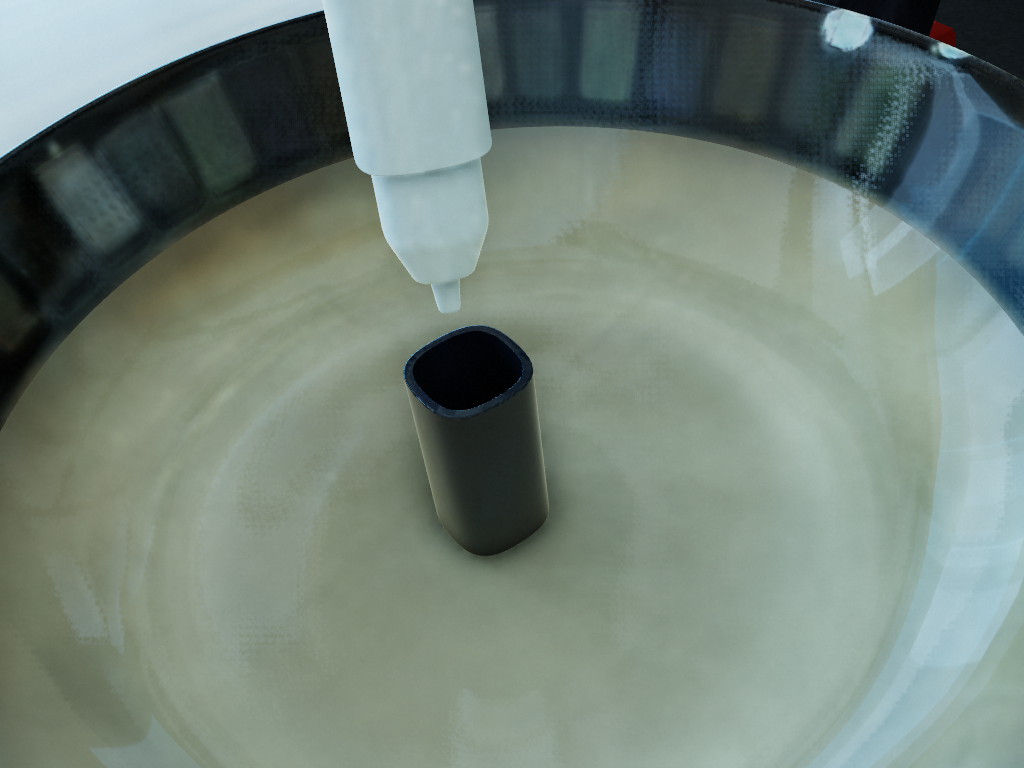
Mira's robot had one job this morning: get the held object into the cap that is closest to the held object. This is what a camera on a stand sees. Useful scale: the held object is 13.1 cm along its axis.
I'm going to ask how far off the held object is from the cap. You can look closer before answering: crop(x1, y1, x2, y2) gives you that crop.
crop(210, 20, 710, 520)
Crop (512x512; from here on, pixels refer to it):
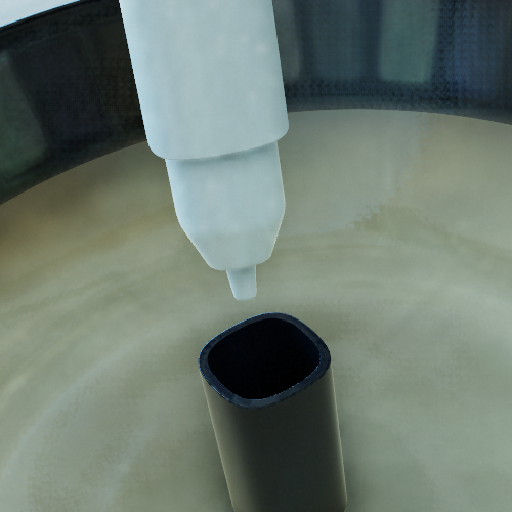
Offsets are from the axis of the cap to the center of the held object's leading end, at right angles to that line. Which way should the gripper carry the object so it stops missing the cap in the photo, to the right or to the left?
It should carry it to the right.
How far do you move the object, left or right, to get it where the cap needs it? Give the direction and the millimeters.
1.1 mm right
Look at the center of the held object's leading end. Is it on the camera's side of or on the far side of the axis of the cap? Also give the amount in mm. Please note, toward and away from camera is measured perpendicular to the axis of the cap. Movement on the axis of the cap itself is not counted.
far side, 4.1 mm
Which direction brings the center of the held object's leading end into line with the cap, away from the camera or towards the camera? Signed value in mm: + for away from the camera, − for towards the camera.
-4.1
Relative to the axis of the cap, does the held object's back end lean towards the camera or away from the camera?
away
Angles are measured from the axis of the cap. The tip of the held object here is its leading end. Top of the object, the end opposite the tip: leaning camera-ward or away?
Away
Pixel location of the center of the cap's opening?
(263, 358)
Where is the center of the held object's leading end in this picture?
(245, 298)
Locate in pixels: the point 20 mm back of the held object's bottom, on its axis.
(223, 167)
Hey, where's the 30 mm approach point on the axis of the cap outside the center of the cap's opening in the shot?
(235, 189)
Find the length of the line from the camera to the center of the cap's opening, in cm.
15.1 cm
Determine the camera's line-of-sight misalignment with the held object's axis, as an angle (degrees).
61 degrees
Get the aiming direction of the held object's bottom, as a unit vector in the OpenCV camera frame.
[0.11, 0.83, 0.55]
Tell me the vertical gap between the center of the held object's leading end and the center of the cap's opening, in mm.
8.4 mm
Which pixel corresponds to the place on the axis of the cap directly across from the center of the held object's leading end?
(256, 315)
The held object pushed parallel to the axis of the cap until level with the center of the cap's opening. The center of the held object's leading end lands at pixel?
(253, 340)
